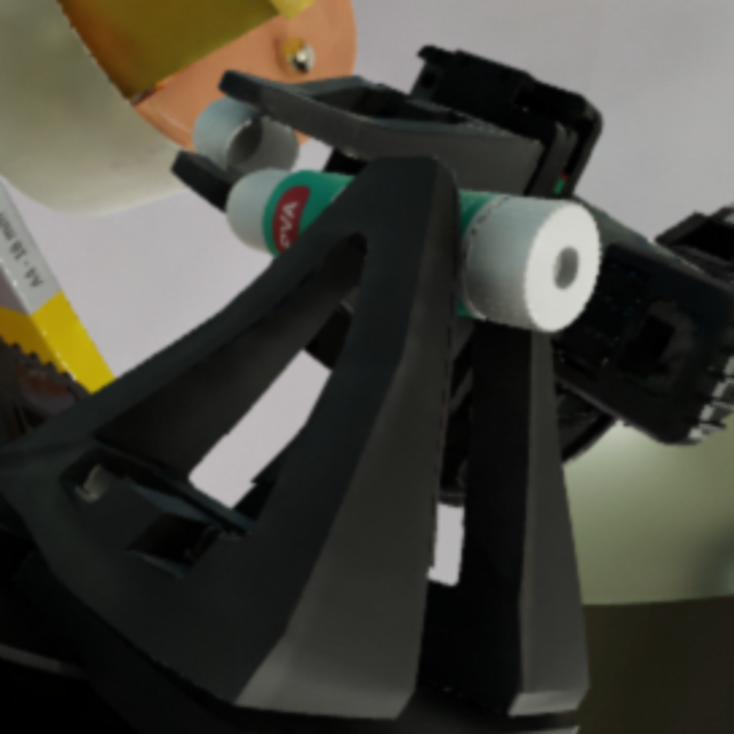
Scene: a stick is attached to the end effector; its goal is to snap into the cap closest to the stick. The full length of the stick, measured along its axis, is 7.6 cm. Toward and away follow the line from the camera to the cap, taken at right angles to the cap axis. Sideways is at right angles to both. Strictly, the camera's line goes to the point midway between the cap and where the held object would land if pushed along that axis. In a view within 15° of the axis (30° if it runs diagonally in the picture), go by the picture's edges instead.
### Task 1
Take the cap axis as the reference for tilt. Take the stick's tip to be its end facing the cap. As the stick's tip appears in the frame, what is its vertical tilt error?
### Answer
Tip tilted down

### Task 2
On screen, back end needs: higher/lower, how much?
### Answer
Lower, 15°

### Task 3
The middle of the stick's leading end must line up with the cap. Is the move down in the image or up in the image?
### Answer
Up

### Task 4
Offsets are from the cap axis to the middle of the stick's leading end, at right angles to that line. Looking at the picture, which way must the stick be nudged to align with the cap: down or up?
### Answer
Up

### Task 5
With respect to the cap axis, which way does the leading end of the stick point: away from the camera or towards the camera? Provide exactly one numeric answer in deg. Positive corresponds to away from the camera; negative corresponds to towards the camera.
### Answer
-1

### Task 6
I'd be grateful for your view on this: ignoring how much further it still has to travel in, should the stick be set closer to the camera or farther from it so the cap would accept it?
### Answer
farther
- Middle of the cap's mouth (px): (261,156)
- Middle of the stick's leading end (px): (256,207)
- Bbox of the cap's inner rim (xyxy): [225, 119, 296, 192]
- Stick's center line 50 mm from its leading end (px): (434,246)
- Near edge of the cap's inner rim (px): (234,135)
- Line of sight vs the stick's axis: 36°
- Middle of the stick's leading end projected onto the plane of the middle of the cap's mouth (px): (222,178)
